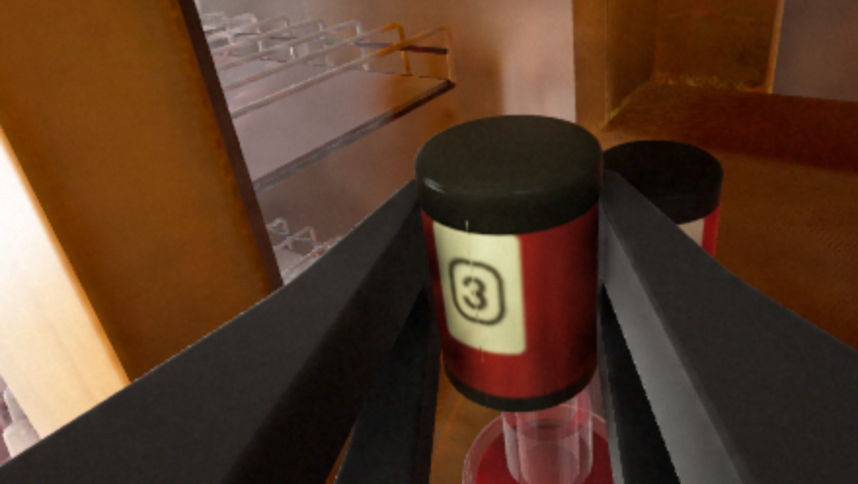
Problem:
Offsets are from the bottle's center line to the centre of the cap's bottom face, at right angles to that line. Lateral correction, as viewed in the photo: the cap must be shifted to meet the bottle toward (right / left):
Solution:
Right
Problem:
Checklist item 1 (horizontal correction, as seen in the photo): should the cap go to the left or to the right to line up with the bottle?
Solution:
Right
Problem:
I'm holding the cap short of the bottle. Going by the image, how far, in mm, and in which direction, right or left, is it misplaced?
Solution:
3.2 mm, left
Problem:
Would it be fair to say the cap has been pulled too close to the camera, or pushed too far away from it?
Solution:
pushed
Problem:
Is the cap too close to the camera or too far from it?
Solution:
Too far
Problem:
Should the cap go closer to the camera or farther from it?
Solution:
Closer
